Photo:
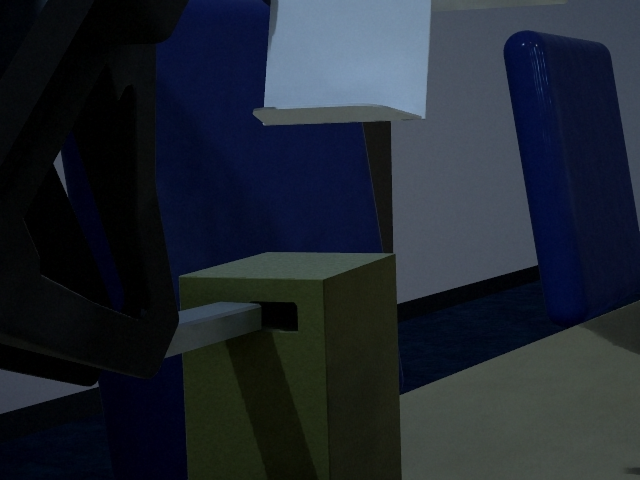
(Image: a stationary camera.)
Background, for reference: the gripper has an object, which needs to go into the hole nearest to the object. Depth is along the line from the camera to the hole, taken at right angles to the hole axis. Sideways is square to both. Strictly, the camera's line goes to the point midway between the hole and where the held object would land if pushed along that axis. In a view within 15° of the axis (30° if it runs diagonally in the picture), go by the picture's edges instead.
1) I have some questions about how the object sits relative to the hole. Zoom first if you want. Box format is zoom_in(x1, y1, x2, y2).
zoom_in(140, 230, 320, 410)
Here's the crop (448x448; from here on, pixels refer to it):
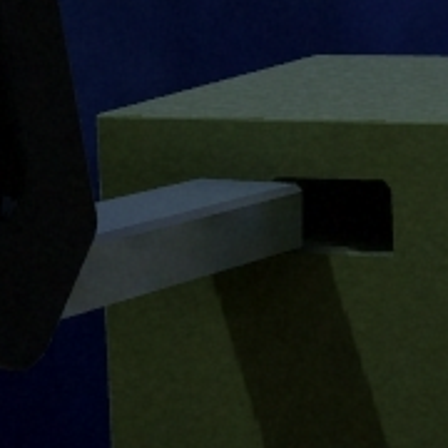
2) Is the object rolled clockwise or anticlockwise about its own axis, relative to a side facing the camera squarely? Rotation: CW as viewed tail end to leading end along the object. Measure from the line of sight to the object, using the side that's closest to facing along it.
Clockwise
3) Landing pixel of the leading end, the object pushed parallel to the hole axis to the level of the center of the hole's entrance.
(252, 210)
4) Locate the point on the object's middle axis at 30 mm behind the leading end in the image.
(93, 252)
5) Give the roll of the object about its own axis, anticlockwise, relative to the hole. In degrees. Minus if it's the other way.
-1
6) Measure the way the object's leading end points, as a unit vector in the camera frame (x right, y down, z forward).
[0.38, -0.06, 0.92]
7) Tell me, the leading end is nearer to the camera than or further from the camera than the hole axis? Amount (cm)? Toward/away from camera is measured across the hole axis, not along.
Further, 0.76 cm
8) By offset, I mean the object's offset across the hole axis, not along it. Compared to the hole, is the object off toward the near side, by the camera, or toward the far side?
Toward the far side, 7.6 mm.
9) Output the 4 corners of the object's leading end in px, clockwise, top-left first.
(193, 178), (302, 184), (302, 246), (194, 239)
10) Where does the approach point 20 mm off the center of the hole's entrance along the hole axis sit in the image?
(237, 253)
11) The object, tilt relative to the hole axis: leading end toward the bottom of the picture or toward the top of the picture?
Down
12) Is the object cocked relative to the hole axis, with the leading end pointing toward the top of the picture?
No
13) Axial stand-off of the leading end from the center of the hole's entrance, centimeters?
0.10 cm
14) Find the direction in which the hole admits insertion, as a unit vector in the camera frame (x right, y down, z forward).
[0.38, -0.10, 0.92]
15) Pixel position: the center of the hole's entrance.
(330, 216)
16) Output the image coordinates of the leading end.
(247, 212)
